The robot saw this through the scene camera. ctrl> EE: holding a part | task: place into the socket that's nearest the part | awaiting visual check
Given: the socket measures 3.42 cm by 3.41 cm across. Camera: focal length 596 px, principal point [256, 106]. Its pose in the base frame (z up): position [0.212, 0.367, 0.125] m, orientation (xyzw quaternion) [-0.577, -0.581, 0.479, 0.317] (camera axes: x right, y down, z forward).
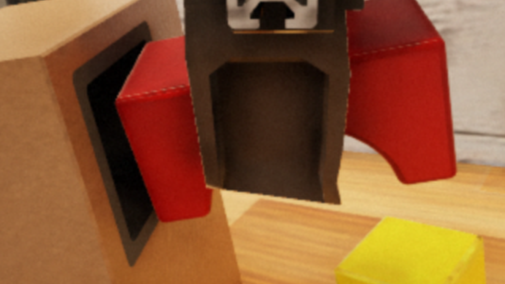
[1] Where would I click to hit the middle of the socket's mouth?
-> [139, 133]

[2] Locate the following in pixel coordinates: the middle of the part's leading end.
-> [150, 129]

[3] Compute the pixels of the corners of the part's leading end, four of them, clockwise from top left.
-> [143, 41], [180, 150], [158, 227], [110, 101]

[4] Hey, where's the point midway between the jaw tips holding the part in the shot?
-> [282, 149]

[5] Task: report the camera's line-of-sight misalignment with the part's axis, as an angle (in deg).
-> 72

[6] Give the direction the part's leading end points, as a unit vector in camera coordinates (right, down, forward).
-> [-0.97, 0.18, 0.13]

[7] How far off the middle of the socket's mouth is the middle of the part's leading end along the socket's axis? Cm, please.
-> 0.27 cm

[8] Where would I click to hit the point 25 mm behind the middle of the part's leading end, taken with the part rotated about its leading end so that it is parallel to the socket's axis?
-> [262, 116]

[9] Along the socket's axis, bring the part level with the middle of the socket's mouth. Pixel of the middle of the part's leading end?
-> [139, 131]

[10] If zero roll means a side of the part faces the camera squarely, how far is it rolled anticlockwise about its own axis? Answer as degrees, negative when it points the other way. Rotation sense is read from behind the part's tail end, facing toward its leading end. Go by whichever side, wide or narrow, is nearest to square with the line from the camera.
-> 27

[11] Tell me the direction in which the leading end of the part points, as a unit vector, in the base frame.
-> [0.07, -1.00, -0.03]

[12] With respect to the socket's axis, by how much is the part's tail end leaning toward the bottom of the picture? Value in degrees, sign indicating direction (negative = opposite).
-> -4

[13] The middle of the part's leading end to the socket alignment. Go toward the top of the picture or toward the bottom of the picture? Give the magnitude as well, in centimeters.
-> 0.05 cm down

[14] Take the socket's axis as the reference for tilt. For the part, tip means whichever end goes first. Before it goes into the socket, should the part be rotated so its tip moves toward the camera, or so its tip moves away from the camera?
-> It should be rotated so its tip moves away from the camera.

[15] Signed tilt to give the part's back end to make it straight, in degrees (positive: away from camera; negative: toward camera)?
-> -4°

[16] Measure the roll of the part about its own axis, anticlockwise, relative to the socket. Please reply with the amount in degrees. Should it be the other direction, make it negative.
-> 7

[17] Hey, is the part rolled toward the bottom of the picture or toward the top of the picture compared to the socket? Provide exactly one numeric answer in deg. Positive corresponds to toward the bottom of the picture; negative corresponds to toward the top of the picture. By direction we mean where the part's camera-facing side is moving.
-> 7

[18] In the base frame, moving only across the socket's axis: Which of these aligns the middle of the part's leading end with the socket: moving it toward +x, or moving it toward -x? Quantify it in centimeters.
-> 0.03 cm +x

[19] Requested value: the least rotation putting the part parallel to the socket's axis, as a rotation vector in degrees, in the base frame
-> [-2, 0, -6]

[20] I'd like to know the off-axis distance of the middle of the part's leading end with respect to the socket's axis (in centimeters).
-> 0.05
